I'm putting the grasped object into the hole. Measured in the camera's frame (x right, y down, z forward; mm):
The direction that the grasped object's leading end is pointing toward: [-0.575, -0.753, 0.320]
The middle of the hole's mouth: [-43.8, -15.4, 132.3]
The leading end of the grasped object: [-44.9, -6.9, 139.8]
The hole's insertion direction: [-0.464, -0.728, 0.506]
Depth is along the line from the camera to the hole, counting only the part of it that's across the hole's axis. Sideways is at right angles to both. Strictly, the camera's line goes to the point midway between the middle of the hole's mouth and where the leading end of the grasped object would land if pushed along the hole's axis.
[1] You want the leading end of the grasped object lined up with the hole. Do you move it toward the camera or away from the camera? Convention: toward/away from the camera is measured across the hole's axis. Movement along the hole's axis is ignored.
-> toward

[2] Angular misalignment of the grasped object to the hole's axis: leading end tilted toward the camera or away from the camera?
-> toward

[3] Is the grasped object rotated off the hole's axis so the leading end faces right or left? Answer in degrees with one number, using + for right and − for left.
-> -8
